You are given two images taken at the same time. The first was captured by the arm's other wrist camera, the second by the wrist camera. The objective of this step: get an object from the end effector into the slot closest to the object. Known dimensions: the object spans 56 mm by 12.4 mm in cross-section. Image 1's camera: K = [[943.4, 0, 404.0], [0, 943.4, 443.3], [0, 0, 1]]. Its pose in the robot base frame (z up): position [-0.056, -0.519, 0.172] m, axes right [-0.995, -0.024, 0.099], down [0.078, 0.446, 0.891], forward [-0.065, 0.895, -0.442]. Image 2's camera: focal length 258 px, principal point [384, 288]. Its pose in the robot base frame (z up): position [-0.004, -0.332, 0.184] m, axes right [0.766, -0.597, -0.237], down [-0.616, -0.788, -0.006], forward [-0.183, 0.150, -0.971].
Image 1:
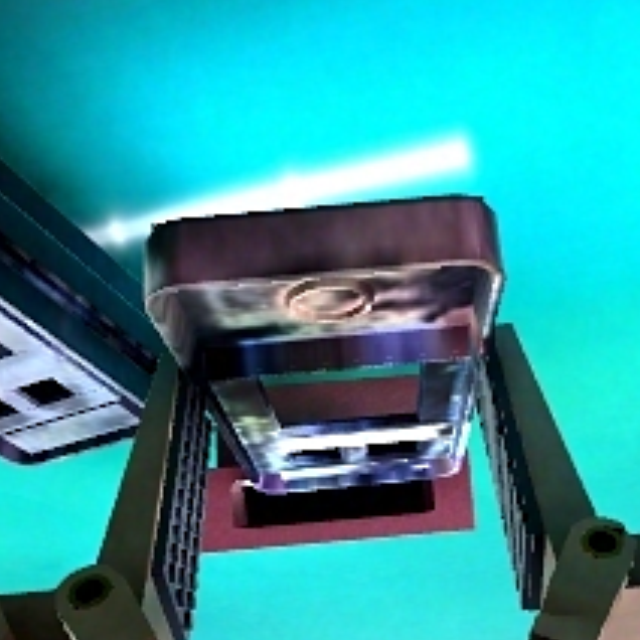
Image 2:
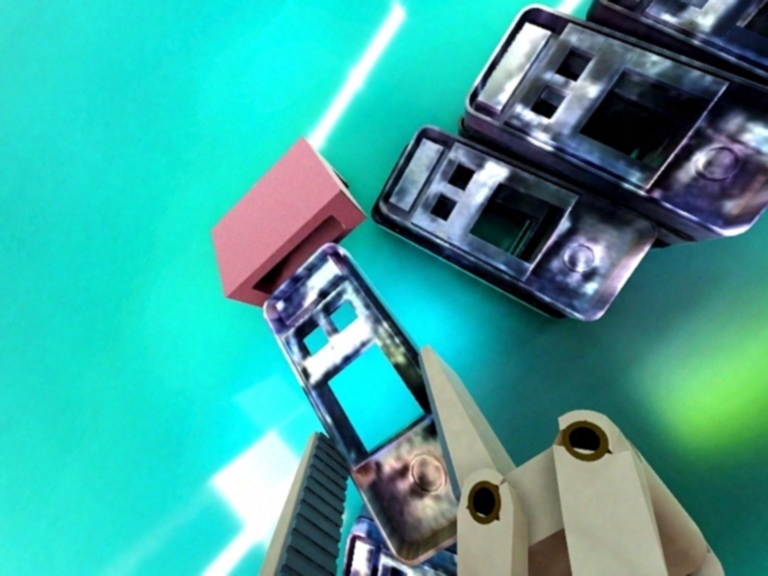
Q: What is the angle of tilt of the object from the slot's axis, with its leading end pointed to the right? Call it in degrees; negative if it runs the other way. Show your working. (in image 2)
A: Leading end at [301, 275]
50 mm back along its center line: [350, 352]
If it were straight, that would be at [335, 354]
The difference has a component of 15.2 px to the right
At about 2.23 px/mm, that's 15.2 / 2.23 = 6.8 mm
Its rear end leans asin(6.8 / 50) = 8° that way, so its leading end points to the left
Answer: -8
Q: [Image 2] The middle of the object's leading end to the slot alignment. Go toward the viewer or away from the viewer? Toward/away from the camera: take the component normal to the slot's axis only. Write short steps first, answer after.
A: Leading end at [301, 275], slot at [298, 257]
Gap along the axis ≈ 1.9 mm
Pushed straight in, it lands at [300, 272]
Its miss has a component of 14.5 px away from the viewer
Scale that way ≈ 1.32 px/mm
Offset = 14.5 / 1.32 = 11.0 mm
Answer: Toward
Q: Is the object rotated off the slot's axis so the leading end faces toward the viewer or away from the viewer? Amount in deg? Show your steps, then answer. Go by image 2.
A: If it were straight, the object would be seen about 49° from end-on
It's seen about 59° from end-on
Its rear end leans 59 - 49 = 10° away from the viewer, so its leading end points toward the viewer
Answer: 10 degrees toward
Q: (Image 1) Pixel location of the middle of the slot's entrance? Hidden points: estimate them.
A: [333, 497]
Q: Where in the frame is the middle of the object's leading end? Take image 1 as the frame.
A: [357, 465]
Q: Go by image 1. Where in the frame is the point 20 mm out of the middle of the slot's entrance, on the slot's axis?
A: [332, 495]
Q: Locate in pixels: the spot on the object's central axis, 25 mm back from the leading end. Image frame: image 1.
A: [353, 439]
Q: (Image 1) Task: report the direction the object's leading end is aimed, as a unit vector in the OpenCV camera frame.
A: [-0.01, 0.28, 0.96]
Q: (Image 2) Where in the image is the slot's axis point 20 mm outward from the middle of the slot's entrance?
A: [311, 286]
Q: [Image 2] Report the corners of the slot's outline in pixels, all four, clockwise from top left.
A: [250, 288], [330, 213], [346, 227], [271, 295]
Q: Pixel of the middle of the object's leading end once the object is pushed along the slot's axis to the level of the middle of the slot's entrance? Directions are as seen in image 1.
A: [357, 465]
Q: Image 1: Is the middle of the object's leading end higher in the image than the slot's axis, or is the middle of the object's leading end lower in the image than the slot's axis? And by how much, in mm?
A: 9.0 mm higher
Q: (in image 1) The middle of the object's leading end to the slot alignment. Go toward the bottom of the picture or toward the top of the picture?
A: Down
